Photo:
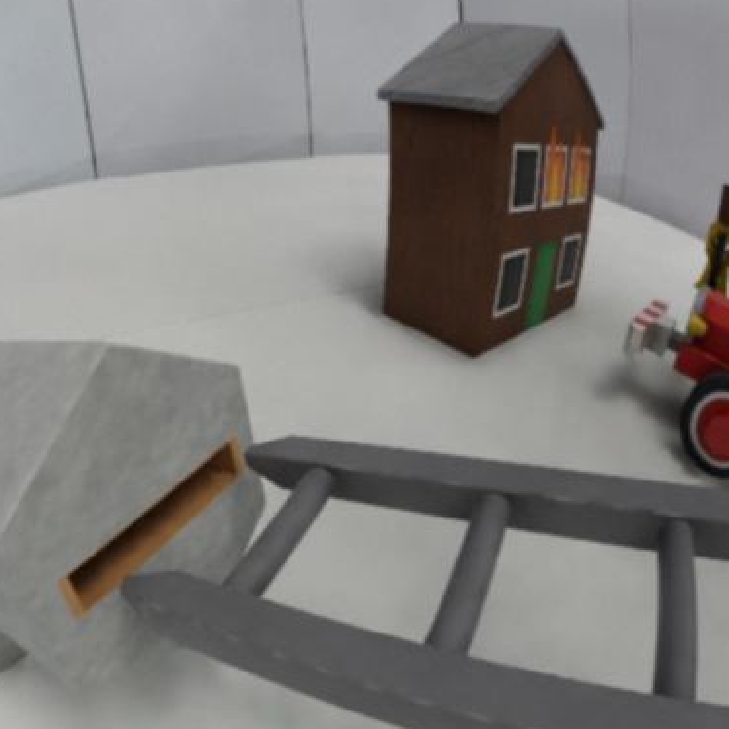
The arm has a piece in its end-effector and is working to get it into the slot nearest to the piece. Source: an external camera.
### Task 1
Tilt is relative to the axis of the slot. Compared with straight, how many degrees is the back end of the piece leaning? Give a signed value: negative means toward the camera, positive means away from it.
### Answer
+2°
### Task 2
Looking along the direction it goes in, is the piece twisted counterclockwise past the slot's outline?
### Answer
Yes.
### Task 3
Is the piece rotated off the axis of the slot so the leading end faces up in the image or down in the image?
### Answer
down
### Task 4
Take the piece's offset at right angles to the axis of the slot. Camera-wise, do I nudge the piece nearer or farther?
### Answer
farther
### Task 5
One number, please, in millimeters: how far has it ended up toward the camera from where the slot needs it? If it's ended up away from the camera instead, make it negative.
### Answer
+3 mm
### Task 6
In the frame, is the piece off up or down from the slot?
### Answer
up
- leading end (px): (193,514)
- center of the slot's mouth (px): (164,520)
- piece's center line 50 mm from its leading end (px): (576,596)
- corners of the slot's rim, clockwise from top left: (67,575), (229,441), (237,475), (84,611)
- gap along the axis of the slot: 7 mm
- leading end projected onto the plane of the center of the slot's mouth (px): (156,502)
